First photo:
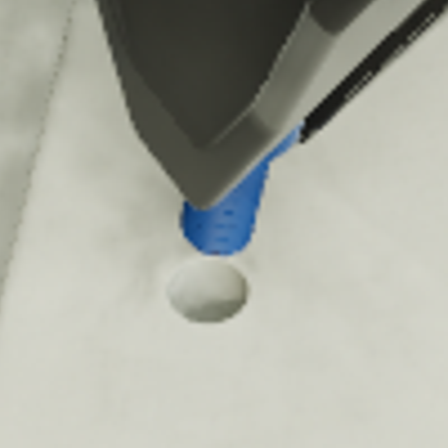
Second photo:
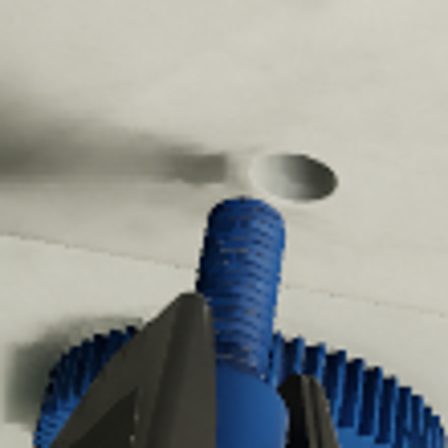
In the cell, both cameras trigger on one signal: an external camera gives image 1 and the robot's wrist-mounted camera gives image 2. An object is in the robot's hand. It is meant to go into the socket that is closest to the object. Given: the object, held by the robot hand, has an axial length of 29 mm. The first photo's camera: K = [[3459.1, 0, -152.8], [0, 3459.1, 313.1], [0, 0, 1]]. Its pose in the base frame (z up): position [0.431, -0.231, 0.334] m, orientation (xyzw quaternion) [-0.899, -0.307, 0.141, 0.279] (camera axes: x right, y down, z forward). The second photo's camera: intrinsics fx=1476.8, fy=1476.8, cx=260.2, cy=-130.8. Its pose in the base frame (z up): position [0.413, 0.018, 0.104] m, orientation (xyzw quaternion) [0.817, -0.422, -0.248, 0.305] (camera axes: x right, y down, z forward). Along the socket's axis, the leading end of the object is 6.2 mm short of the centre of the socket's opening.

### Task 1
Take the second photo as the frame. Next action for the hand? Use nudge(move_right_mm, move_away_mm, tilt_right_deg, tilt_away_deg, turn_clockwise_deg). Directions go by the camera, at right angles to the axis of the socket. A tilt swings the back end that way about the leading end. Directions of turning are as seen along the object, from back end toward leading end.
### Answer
nudge(4.0, 0.2, -1, 8, 0)

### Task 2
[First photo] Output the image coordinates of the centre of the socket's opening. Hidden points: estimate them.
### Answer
[207, 290]

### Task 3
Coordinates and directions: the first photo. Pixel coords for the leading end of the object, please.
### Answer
[215, 228]

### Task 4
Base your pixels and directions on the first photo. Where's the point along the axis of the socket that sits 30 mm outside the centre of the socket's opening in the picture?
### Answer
[208, 120]

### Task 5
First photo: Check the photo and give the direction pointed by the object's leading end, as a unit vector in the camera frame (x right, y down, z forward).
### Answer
[-0.05, 0.55, 0.83]

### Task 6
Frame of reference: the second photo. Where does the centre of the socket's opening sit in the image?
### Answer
[293, 179]

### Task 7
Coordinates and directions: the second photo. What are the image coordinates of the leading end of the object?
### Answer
[247, 223]

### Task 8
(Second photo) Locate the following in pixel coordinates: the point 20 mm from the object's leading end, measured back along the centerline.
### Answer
[219, 400]

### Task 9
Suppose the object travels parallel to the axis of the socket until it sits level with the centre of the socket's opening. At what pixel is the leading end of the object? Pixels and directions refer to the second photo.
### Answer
[256, 171]

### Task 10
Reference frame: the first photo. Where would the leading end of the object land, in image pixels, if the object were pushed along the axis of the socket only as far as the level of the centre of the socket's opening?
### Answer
[215, 262]
